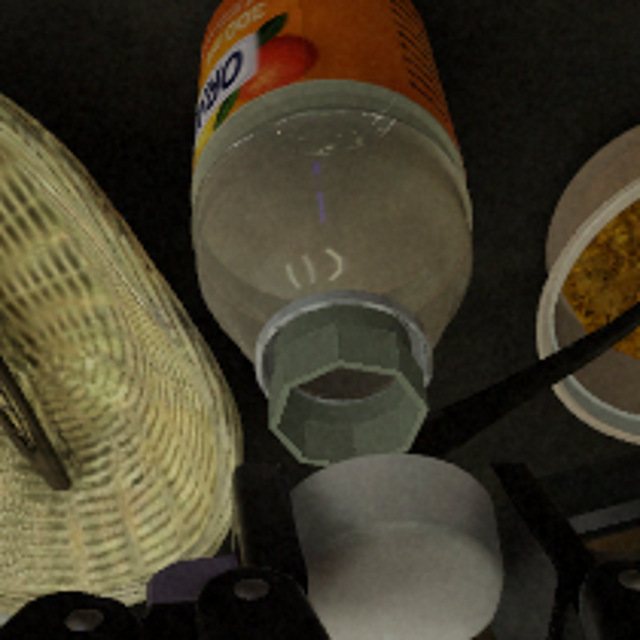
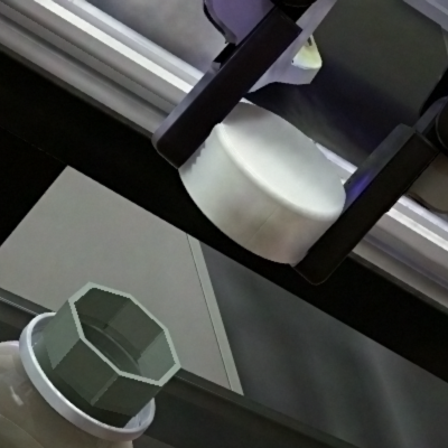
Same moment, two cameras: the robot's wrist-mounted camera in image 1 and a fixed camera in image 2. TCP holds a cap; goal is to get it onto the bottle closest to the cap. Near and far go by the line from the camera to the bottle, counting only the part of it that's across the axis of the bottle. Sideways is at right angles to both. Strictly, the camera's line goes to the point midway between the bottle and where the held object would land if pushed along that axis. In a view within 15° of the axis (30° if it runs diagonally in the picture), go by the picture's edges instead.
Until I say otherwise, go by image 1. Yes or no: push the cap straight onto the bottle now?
No. Shift the cap 3.8 mm to the left and 11.6 mm further from the camera. Then slide it straight on.
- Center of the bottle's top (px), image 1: (349, 419)
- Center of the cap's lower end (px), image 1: (384, 529)
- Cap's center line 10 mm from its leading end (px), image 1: (388, 582)
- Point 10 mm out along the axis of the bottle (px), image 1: (353, 460)
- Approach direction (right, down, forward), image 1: [0.00, -0.75, 0.66]
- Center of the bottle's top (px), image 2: (126, 333)
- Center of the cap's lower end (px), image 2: (243, 203)
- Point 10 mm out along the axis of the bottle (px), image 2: (153, 302)
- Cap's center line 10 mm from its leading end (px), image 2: (272, 170)
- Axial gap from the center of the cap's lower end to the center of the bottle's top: 35.0 mm
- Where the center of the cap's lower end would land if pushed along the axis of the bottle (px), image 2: (145, 311)
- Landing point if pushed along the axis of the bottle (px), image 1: (365, 370)
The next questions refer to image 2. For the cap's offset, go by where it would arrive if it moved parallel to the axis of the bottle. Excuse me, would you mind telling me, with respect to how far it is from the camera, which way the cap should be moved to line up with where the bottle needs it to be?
Nearer the camera
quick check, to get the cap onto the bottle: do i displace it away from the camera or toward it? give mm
toward the camera, 12.2 mm
